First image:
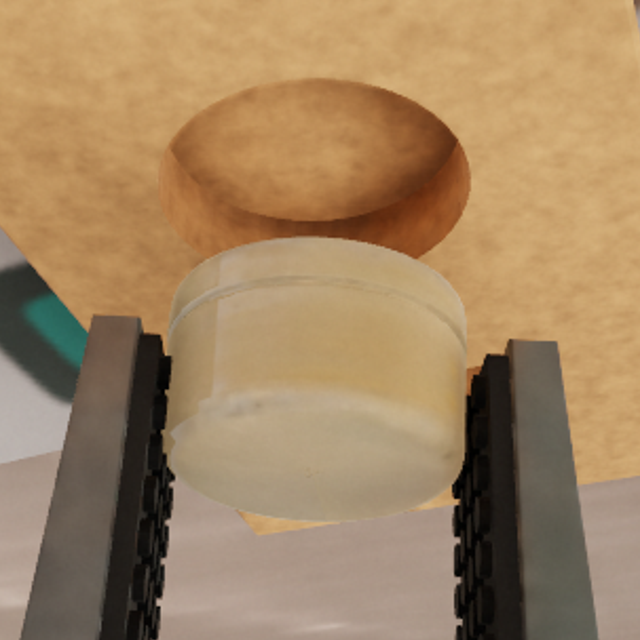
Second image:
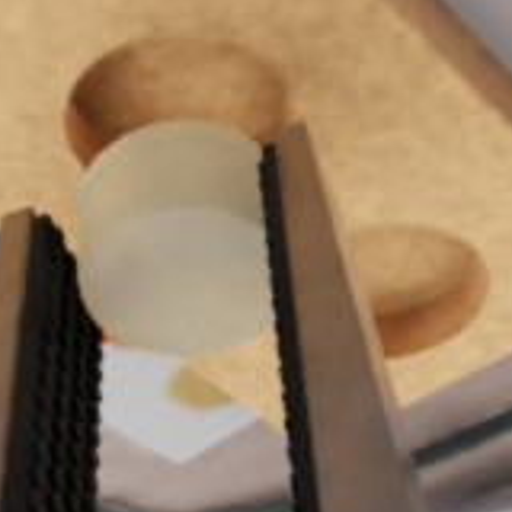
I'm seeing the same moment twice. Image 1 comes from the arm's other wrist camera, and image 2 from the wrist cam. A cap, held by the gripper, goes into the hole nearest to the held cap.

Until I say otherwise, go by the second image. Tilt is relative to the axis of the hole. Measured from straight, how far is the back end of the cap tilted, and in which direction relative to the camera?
6°, toward the camera
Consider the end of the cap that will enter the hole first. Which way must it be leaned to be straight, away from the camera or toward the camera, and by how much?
Toward the camera, 6°
